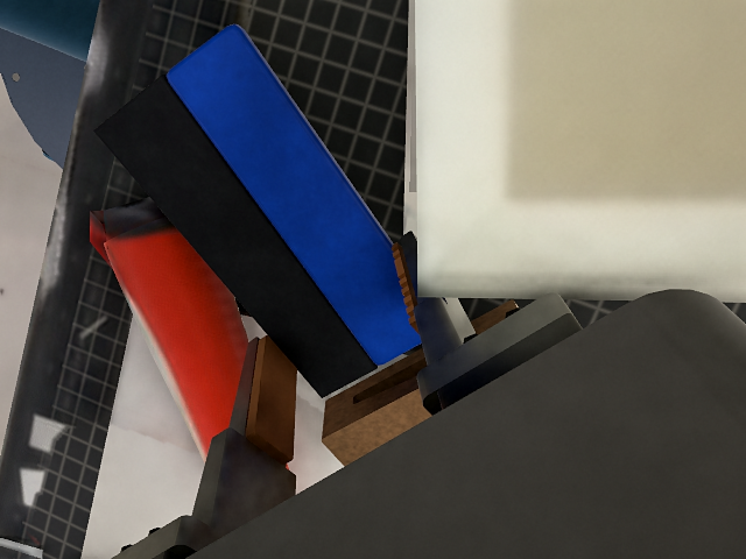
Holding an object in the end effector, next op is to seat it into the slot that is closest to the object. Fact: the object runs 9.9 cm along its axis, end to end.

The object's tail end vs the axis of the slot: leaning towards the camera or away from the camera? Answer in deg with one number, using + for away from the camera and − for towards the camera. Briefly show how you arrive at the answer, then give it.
Leading end at [383, 364]
50 mm back along its center line: [283, 231]
If it were straight, that would be at [281, 236]
The difference has a component of 3.9 px away from the camera
At about 0.85 px/mm, that's 3.9 / 0.85 = 4.6 mm
Its tail end leans asin(4.6 / 50) = 5° that way, so its leading end points towards the camera
So: +5

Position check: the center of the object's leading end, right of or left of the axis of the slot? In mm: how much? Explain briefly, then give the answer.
Leading end at [383, 364], slot at [417, 368]
Gap along the axis ≈ 7.5 mm
Pushed straight in, it lands at [396, 381]
Its miss has a component of 24.4 px left
Scale that way ≈ 3.27 px/mm
Offset = 24.4 / 3.27 = 7.5 mm
So: 7.5 mm left
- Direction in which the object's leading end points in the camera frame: [0.55, 0.78, 0.29]
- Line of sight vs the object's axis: 65°
